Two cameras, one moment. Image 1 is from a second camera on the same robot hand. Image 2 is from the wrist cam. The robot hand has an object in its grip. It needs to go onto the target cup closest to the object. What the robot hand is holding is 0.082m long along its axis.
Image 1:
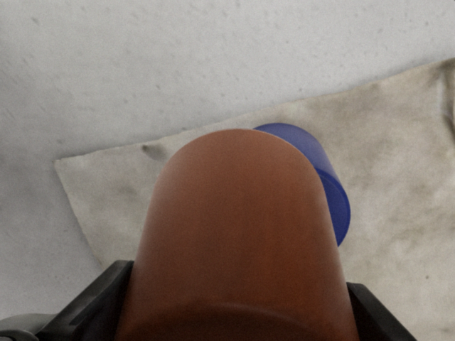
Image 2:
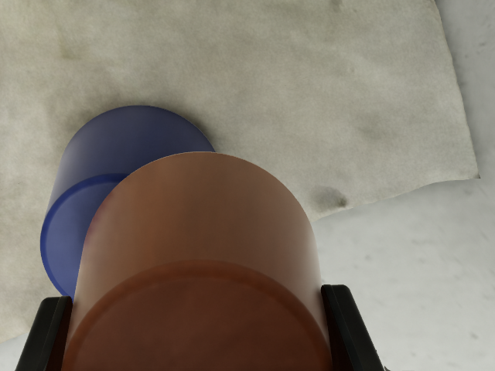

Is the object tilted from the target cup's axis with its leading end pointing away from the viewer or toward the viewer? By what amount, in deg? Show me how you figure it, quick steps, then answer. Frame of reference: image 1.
If it were straight, the object would be seen about 22° from end-on
It's seen about 28° from end-on
Its rear end leans 28 - 22 = 6° away from the viewer, so its leading end points toward the viewer
So: toward, 6 degrees
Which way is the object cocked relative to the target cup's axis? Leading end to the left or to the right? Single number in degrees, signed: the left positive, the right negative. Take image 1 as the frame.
-1
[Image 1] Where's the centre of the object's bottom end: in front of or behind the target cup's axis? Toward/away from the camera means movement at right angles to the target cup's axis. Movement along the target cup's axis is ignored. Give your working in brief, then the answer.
Image 1: leading end at (237,211), target cup at (295,220)
Image 2: leading end at (201,266), target cup at (119,250)
Let g be the gap along the axis, d the offset away from image 1's camera, and s the offset to the right in image 1
s ≈ -25.1 mm
In image 1 it looks -13.0 mm out along the axis: 0.43 g + 0.88 d + 0.18 s = -13.0
In image 2 it looks -3.4 mm out along the axis: 0.4 g - 0.7 d + 0.59 s = -3.4
Solving: g = 6.3 mm, d = -12.7 mm
So: in front
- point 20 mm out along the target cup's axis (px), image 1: (303,240)
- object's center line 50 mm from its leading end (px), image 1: (236,291)
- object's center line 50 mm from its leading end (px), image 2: (200,328)
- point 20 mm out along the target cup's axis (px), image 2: (110,275)
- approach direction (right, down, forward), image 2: [-0.08, -0.27, 0.96]
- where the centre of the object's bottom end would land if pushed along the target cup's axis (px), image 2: (201,259)
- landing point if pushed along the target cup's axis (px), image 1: (237,206)
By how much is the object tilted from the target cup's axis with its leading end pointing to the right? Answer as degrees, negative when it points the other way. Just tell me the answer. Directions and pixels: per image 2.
2
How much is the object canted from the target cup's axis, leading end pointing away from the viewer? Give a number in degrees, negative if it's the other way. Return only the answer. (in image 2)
6
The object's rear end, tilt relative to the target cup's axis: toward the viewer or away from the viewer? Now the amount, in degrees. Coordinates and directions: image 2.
toward, 6 degrees
